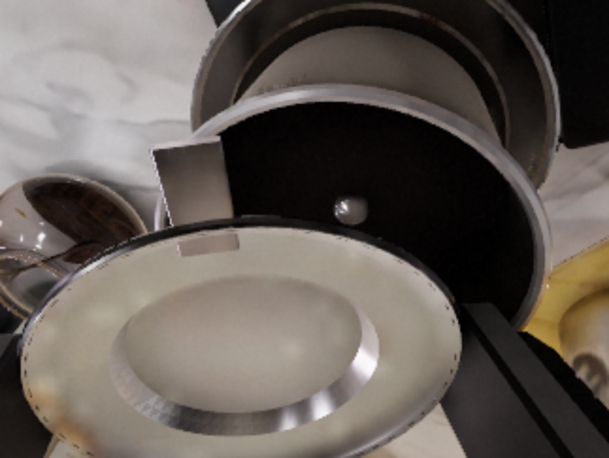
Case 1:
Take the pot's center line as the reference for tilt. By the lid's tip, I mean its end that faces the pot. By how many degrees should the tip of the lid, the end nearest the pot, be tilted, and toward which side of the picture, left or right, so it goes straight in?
17.8° to the right
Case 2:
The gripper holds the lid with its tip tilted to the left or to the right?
The tip is tilted to the left.
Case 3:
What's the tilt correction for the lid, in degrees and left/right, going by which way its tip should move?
17.8° right
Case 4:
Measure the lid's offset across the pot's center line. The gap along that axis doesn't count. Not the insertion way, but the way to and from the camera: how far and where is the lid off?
8.0 mm too far from the camera
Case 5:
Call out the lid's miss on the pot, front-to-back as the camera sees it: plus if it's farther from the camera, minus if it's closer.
+8.0 mm
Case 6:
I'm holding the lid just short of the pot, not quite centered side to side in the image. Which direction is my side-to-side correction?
Rightward.
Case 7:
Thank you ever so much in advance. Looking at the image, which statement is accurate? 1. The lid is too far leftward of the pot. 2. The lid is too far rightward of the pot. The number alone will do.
1
